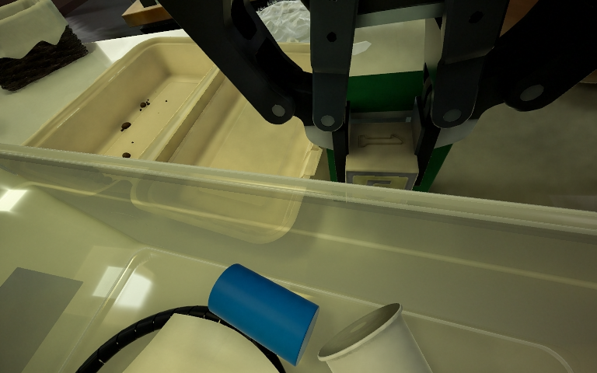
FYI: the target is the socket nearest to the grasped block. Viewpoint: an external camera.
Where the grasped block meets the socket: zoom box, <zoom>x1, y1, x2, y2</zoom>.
<zoom>310, 100, 440, 230</zoom>
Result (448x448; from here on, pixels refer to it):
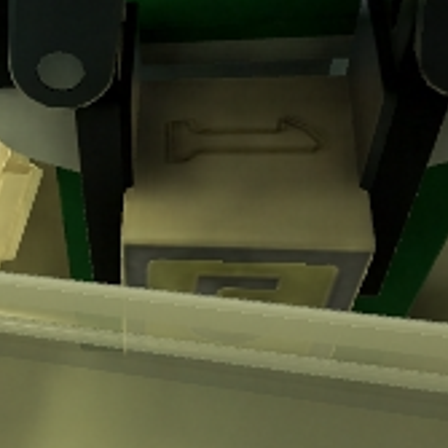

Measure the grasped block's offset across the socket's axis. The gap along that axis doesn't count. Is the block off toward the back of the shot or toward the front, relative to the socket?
Toward the front

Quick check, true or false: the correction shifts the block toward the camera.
False

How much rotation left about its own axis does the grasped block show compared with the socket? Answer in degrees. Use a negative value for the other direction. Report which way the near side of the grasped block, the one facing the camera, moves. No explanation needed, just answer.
0

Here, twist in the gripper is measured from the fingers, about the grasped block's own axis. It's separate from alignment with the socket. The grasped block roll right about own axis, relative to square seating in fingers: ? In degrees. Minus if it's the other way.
+1
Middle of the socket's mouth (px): [231, 142]
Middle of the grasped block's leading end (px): [230, 149]
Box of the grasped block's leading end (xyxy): [134, 71, 354, 212]
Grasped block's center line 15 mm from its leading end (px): [231, 224]
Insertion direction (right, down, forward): [0.17, -0.84, 0.52]
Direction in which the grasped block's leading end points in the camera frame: [0.18, -0.83, 0.53]
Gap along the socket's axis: 3.1 mm
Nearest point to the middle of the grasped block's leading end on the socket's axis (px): [232, 156]
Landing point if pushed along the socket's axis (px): [230, 134]
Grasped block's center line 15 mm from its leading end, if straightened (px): [231, 225]
